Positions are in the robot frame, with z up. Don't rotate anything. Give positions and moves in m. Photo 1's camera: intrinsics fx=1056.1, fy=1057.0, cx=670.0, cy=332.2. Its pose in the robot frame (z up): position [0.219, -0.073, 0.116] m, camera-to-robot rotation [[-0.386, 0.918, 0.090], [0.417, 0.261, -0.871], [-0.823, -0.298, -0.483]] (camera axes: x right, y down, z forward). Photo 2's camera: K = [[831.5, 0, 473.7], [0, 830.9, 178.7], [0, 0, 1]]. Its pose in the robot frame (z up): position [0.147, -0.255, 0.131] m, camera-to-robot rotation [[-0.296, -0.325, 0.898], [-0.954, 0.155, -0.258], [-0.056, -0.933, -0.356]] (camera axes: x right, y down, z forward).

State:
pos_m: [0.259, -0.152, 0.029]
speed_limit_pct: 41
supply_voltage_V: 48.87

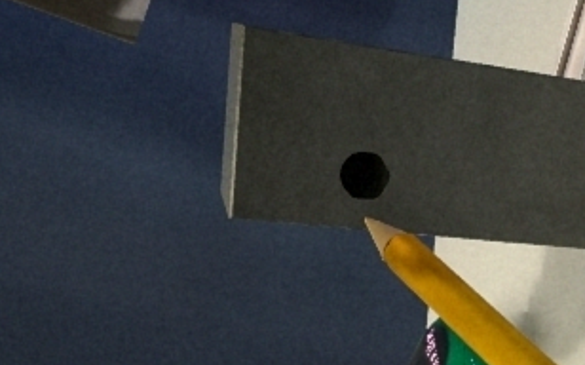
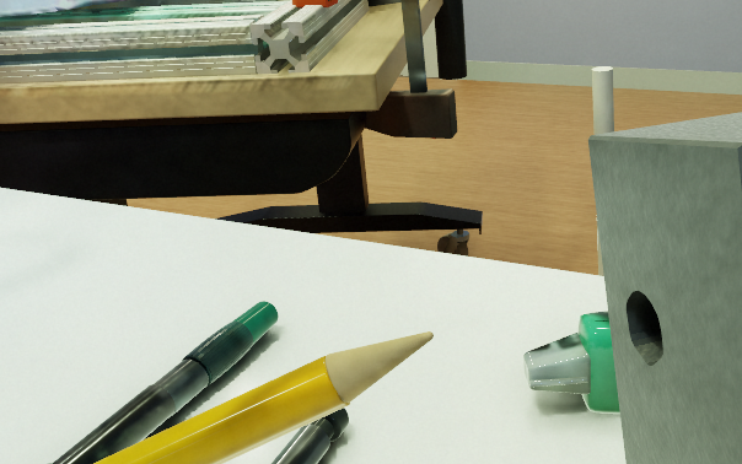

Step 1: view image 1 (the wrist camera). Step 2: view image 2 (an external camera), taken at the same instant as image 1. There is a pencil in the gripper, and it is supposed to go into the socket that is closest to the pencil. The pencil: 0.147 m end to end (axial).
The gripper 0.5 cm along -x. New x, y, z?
[0.254, -0.152, 0.029]
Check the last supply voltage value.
48.87 V
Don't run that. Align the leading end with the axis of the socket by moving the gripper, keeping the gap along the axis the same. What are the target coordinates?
[0.253, -0.152, 0.027]
